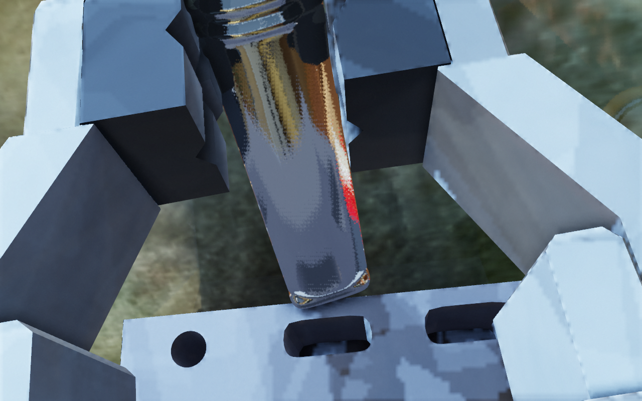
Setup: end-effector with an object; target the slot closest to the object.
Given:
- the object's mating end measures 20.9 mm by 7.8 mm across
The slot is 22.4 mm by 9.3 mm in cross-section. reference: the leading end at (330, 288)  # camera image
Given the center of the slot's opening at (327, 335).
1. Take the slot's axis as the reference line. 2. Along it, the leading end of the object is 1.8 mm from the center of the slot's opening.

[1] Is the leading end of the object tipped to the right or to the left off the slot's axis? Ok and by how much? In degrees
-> 1° left
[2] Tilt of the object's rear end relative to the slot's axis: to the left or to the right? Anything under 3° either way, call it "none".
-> none
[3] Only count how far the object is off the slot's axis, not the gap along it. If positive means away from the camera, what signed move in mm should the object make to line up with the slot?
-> -10.8 mm
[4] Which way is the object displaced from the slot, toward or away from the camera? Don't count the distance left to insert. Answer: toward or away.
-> away
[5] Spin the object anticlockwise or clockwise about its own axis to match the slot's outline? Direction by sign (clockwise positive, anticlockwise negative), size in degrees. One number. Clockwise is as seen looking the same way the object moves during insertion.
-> 12
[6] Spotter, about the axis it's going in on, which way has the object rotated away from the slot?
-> Counterclockwise
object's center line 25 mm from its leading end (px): (321, 254)
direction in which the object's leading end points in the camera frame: [0.09, 0.43, 0.90]
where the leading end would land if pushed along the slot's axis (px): (331, 290)
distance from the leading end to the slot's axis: 11.8 mm
